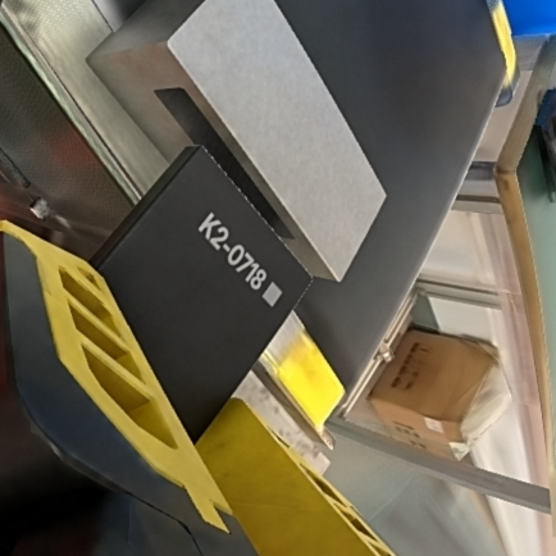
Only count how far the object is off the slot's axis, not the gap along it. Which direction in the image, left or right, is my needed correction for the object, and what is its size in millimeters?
Left, 10.5 mm
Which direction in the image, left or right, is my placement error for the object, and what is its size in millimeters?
Right, 10.5 mm
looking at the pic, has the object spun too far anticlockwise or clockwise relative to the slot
anticlockwise
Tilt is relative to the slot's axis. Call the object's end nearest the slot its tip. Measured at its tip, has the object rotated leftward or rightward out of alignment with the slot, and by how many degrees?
Rightward, 2.4°
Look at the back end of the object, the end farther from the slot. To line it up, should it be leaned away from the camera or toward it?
Toward it
